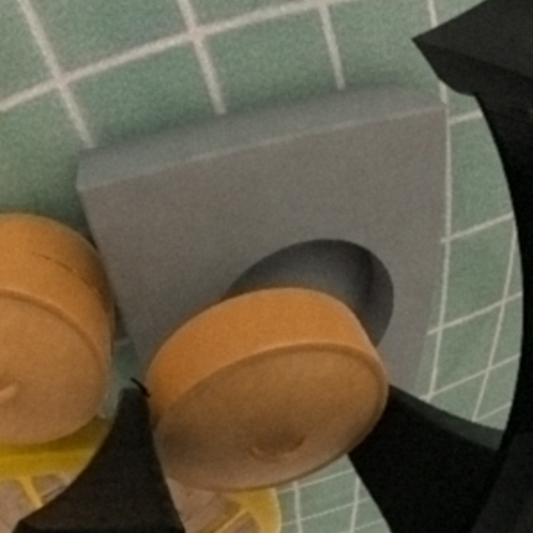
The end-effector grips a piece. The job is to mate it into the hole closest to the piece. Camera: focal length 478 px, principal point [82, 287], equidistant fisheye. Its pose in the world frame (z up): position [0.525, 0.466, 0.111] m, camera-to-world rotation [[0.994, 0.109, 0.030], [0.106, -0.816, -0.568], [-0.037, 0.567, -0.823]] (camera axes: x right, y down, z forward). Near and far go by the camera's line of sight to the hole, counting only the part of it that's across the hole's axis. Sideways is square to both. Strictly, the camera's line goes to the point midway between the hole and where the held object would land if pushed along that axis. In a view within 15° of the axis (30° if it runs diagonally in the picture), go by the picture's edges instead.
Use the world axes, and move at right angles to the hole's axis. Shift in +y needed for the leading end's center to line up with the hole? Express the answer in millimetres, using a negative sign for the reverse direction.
4

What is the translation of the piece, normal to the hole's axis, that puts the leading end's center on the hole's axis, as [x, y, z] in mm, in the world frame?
[19.8, 3.8, 0.0]

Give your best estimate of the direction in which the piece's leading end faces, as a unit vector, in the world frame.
[-0.03, 0.04, -1.00]

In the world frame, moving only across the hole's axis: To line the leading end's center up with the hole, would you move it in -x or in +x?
+x

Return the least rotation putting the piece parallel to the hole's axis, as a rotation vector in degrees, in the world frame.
[-3, -1, 0]

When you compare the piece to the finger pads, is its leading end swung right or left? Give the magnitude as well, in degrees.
0°

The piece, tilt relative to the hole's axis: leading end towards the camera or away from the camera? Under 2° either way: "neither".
towards

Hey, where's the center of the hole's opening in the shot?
[305, 329]

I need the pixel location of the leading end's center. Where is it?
[258, 379]

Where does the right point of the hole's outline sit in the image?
[393, 286]

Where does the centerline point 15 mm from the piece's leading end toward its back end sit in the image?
[272, 424]

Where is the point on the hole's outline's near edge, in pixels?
[275, 251]

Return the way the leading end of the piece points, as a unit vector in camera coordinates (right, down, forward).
[0.02, -0.61, 0.80]

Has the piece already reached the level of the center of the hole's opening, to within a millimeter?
no

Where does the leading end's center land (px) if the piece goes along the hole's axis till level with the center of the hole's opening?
[243, 333]
